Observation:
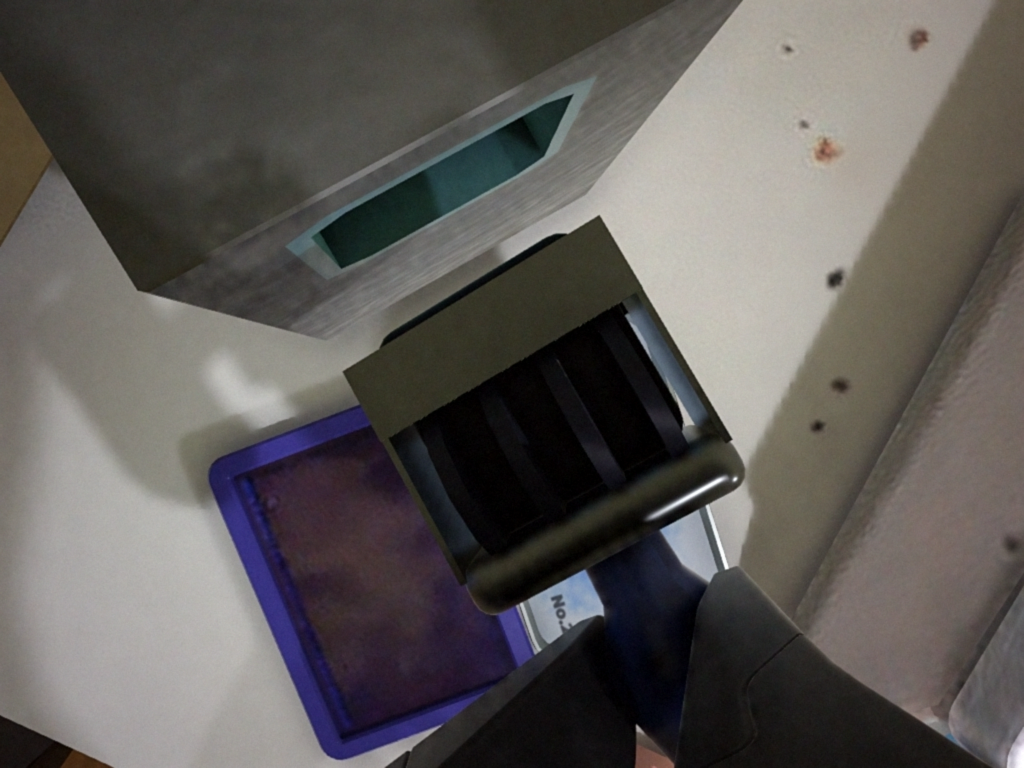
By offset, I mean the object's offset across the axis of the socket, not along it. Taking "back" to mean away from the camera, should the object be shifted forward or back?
back

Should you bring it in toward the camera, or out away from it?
Out away from it

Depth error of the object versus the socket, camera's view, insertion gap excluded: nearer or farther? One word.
nearer

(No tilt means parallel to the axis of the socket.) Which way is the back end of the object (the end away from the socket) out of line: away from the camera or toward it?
Toward it

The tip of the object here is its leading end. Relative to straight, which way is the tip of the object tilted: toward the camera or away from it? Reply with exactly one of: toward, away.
away

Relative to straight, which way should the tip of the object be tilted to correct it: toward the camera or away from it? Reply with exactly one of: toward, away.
toward

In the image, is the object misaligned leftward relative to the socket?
Yes

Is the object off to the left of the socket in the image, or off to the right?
It's off to the left.

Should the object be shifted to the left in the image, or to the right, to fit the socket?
It should be shifted to the right.
